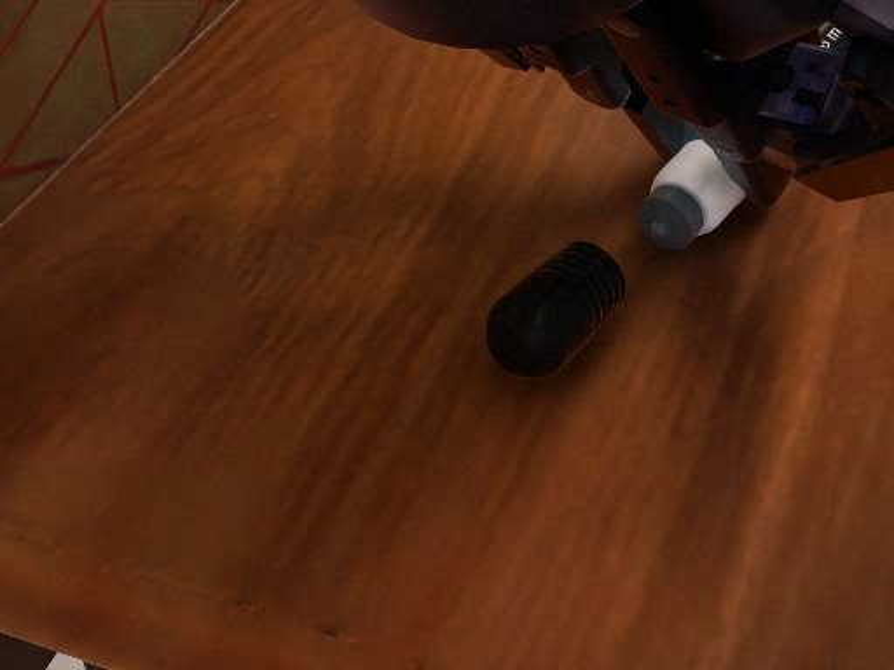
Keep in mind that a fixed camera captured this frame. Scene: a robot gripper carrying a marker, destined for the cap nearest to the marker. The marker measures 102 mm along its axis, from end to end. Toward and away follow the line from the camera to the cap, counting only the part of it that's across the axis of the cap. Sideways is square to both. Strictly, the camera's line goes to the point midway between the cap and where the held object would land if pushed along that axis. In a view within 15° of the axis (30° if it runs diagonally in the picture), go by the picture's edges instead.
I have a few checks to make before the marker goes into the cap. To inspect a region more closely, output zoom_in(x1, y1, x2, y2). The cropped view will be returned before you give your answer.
zoom_in(480, 160, 710, 390)
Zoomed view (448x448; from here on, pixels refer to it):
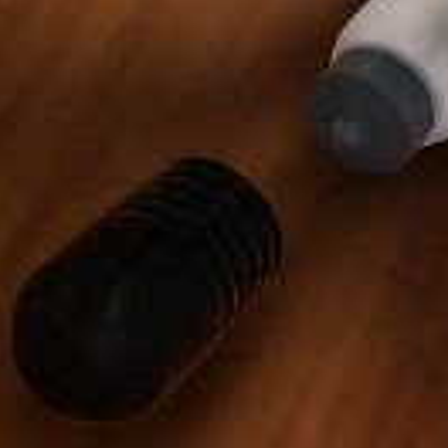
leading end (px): [339, 143]
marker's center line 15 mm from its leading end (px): [412, 66]
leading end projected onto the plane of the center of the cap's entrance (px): [236, 240]

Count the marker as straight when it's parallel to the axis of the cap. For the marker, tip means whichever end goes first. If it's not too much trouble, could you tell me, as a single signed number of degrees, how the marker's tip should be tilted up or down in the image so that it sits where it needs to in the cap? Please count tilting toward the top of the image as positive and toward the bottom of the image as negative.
+3°

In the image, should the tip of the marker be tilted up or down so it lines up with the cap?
up

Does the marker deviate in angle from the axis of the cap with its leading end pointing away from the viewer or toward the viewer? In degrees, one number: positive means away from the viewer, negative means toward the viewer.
5
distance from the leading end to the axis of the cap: 2.6 mm
